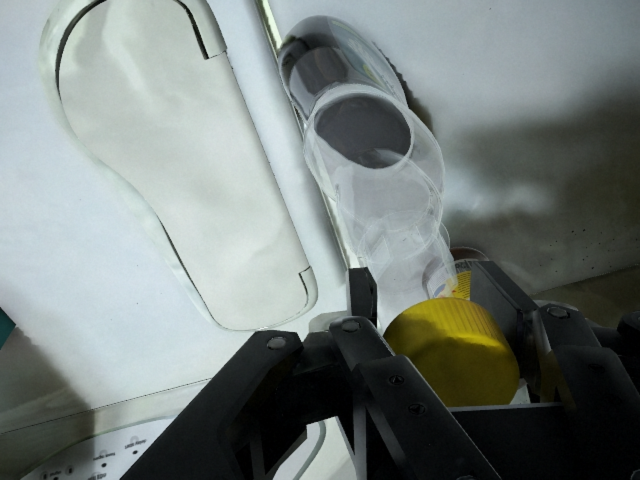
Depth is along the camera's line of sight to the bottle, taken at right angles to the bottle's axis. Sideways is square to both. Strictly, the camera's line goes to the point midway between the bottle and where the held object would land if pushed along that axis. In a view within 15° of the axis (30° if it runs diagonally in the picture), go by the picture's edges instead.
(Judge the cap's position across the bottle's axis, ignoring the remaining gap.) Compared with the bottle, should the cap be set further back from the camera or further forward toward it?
Further forward
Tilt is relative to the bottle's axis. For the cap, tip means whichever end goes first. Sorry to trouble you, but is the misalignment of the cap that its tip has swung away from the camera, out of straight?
Yes
